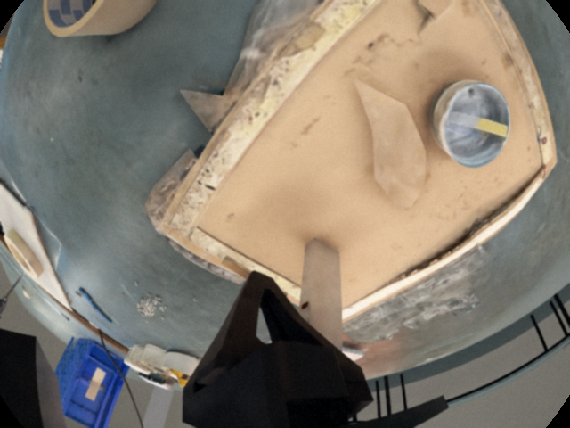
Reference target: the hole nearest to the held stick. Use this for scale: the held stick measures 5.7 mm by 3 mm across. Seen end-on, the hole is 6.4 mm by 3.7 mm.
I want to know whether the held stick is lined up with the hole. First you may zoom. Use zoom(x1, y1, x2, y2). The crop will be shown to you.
zoom(230, 260, 330, 360)
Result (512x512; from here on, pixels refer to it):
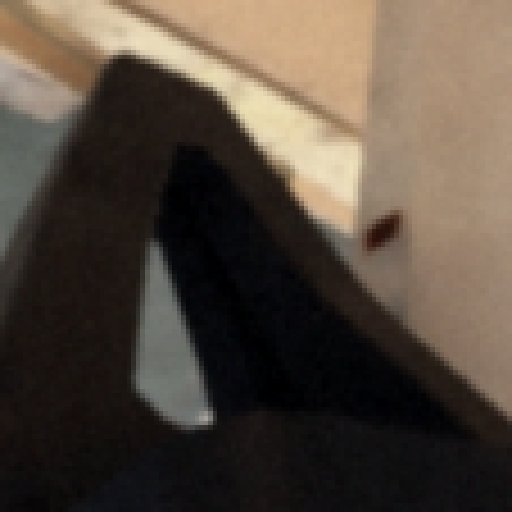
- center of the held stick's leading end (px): (281, 187)
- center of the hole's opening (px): (382, 232)
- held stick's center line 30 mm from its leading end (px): (70, 59)
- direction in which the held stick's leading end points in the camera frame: [0.81, 0.57, 0.16]
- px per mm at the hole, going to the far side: 4.0

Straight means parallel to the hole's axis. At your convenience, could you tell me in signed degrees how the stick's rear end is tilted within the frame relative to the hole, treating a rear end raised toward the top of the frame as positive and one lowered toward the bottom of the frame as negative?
+5°

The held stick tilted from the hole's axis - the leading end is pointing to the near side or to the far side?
near side

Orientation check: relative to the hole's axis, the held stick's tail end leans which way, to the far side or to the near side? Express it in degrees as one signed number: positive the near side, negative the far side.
-5

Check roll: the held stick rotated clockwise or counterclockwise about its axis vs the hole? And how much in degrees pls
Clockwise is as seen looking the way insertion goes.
Hard to tell from this view: probably between 15° clockwise and 31° counterclockwise. I'd look again from closer, or from another side.

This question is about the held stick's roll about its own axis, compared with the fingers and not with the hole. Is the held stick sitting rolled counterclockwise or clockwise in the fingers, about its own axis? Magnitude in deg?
Hard to tell from this view: somewhere between 21° clockwise and 24° counterclockwise. A closer look or another angle would help.
